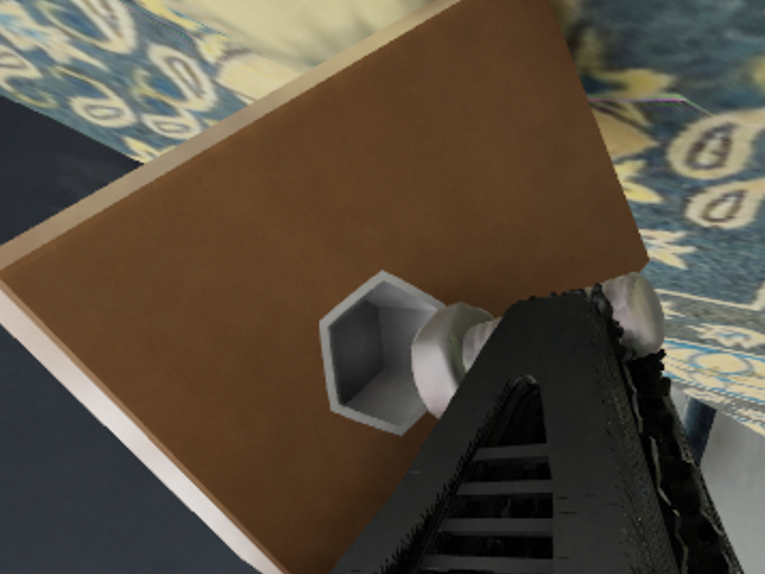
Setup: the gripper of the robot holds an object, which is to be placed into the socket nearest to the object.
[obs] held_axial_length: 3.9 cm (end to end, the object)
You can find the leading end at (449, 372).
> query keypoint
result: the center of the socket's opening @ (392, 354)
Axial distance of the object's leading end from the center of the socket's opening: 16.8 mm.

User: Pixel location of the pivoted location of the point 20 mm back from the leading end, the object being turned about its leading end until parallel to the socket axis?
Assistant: (529, 386)
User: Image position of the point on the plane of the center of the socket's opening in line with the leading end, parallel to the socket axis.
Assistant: (395, 363)
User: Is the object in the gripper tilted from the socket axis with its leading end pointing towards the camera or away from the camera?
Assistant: towards
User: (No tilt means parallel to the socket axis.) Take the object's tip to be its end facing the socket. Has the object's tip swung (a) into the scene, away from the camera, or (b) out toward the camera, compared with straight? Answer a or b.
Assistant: b
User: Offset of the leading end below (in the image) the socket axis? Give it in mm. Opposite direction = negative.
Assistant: 1
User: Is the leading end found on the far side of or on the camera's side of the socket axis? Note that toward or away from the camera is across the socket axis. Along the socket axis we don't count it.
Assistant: far side
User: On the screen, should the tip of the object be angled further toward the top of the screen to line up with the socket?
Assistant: Yes
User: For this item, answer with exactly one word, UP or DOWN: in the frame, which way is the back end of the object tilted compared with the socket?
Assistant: UP
